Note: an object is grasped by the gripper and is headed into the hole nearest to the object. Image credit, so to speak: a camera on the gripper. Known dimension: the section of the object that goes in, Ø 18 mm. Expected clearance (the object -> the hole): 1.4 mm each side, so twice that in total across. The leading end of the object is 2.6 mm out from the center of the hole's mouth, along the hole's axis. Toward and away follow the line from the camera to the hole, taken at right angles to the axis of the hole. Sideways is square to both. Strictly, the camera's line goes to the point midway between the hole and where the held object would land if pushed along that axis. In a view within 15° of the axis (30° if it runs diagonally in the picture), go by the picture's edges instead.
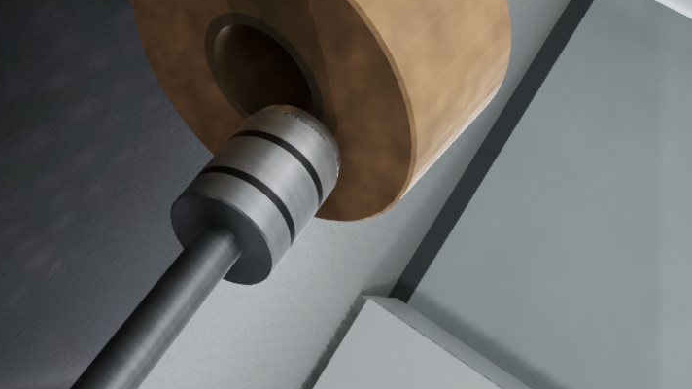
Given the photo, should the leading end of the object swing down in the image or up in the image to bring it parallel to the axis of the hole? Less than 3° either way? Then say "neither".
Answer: Down
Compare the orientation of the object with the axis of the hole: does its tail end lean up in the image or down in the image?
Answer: Down
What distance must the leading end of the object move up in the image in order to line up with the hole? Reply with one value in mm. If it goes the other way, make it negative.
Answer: 11.7
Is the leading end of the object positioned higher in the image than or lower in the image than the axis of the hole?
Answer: Lower
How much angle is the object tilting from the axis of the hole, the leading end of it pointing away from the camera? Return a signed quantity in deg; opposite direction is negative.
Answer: 7.9
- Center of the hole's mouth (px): [262, 79]
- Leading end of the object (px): [297, 143]
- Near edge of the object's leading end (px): [324, 121]
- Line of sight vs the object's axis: 49.7°
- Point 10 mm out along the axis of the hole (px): [222, 113]
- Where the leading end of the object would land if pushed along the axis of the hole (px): [307, 134]
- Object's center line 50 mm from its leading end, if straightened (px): [69, 355]
